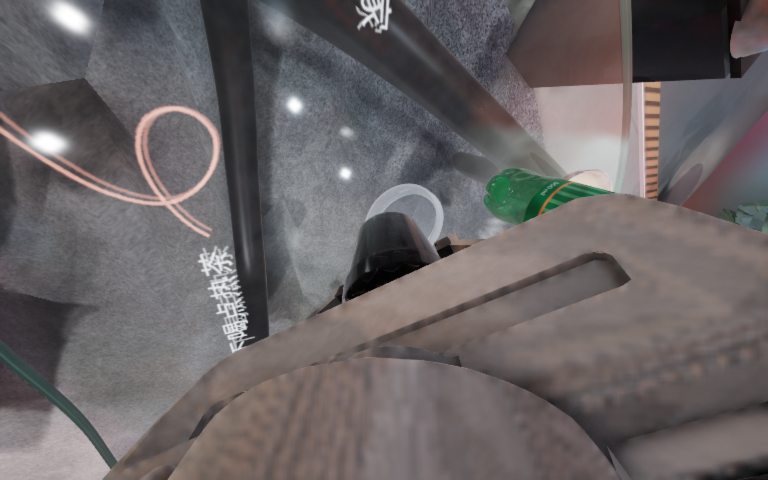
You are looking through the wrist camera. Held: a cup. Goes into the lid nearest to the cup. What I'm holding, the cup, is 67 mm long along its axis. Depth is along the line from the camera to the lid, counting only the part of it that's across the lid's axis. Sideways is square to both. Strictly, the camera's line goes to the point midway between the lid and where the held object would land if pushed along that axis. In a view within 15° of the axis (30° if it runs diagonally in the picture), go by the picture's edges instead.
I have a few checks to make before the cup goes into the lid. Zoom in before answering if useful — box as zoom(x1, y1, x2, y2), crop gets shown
zoom(280, 150, 470, 340)
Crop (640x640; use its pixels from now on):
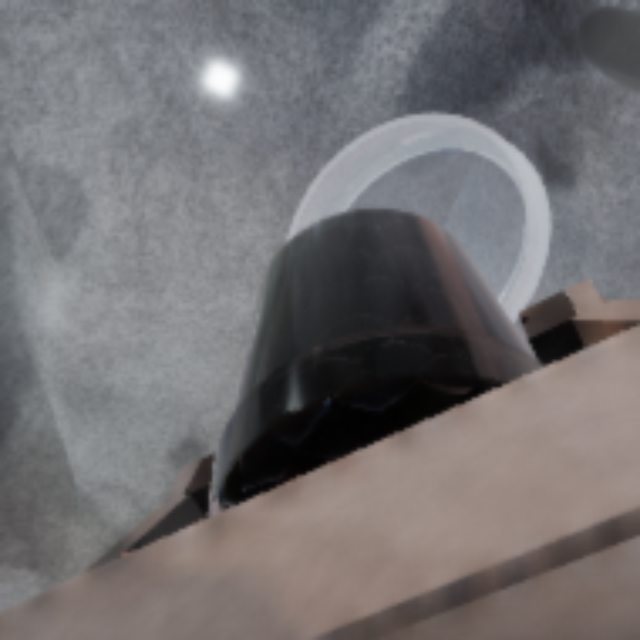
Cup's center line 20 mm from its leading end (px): x=378, y=356

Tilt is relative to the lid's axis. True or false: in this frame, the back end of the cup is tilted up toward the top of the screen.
False
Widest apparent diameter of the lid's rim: 244 px
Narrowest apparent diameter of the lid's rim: 190 px
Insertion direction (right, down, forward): [-0.39, -0.45, 0.80]

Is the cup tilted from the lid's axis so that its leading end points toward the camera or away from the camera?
Away
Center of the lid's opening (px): x=434, y=266
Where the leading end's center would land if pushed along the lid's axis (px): x=353, y=287
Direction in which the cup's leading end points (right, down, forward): [-0.08, -0.55, 0.83]

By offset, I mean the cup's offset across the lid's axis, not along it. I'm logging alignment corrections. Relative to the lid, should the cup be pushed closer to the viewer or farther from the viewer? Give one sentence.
It should be pushed farther from the viewer.

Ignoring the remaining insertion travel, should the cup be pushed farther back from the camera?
Yes.

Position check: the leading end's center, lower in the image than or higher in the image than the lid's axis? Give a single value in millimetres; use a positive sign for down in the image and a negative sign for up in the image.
17.2

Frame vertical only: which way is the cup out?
Toward the bottom
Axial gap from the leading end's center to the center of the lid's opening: 8.8 mm
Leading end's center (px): x=368, y=303
